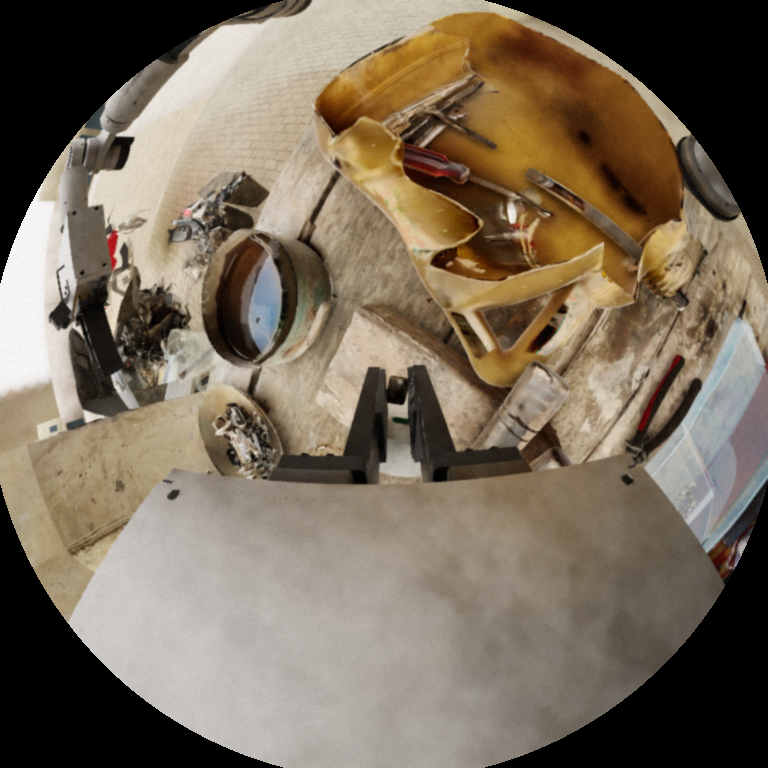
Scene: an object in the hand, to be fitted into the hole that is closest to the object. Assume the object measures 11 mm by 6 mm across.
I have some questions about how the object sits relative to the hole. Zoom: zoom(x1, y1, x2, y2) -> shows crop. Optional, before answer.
zoom(350, 360, 450, 460)
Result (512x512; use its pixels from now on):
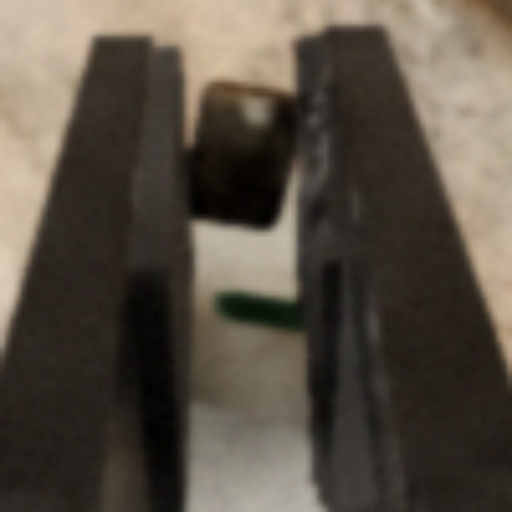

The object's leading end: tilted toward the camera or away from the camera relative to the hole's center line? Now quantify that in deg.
away, 11 degrees

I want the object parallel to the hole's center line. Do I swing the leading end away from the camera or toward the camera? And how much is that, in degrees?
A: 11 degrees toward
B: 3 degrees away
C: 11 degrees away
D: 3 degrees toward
A

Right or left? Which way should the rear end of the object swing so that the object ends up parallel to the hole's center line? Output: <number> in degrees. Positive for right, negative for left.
-2

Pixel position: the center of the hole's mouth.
(275, 312)

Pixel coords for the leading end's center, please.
(228, 218)

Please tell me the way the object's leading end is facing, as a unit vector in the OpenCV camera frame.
[-0.16, 0.87, 0.47]

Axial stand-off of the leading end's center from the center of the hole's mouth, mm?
11.1 mm

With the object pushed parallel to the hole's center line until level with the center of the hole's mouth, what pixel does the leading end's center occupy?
(210, 308)

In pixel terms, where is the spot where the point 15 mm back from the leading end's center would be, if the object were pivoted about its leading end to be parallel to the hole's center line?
(253, 89)
